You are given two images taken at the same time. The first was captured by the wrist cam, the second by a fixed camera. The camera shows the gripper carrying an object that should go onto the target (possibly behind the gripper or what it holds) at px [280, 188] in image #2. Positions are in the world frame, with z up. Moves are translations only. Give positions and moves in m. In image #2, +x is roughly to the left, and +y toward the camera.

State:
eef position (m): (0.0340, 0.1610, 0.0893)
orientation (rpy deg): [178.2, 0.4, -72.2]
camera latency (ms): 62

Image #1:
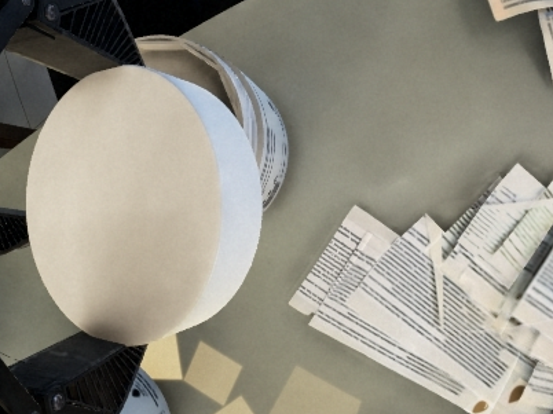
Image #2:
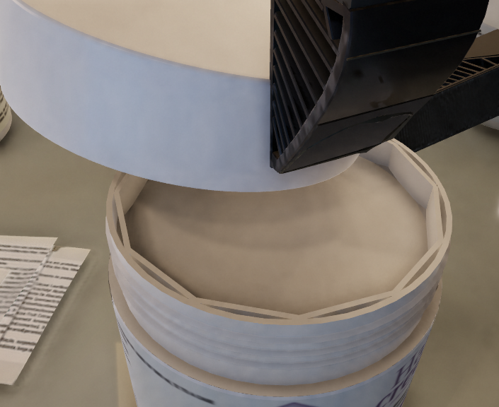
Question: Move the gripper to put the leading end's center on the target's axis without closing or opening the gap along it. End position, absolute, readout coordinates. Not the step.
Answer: (0.0122, 0.1858, 0.0893)
